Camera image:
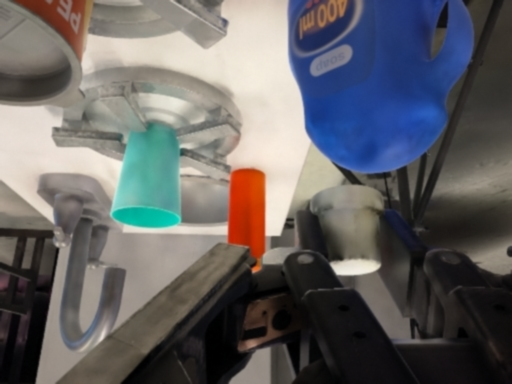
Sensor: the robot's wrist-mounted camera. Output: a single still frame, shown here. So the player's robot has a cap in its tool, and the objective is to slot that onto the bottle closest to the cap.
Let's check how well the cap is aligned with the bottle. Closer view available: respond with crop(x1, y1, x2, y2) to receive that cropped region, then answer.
crop(200, 110, 430, 340)
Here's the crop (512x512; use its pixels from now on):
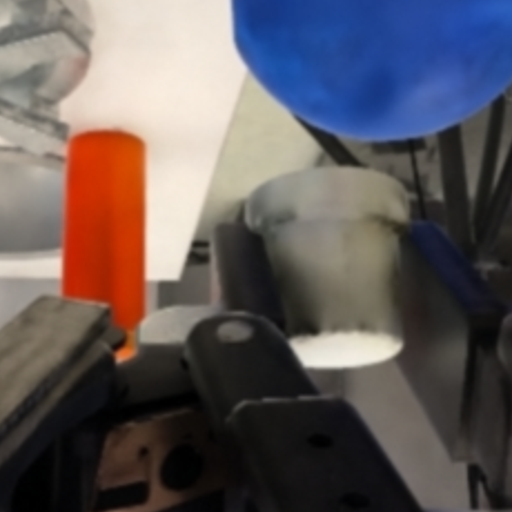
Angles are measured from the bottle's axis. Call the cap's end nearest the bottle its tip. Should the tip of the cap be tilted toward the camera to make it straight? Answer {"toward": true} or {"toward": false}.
{"toward": true}
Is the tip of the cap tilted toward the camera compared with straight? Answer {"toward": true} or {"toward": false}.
{"toward": false}
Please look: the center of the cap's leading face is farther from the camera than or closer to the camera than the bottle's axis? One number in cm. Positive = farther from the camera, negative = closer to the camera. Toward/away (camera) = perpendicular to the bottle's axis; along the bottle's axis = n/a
-0.97
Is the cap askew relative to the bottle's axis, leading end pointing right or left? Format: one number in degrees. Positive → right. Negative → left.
-1
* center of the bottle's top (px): (407,126)
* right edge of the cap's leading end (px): (406,193)
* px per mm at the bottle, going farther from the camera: 2.4
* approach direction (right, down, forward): [0.01, -0.93, 0.37]
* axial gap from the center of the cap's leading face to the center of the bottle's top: 1.59 cm
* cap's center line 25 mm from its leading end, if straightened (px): (334,355)
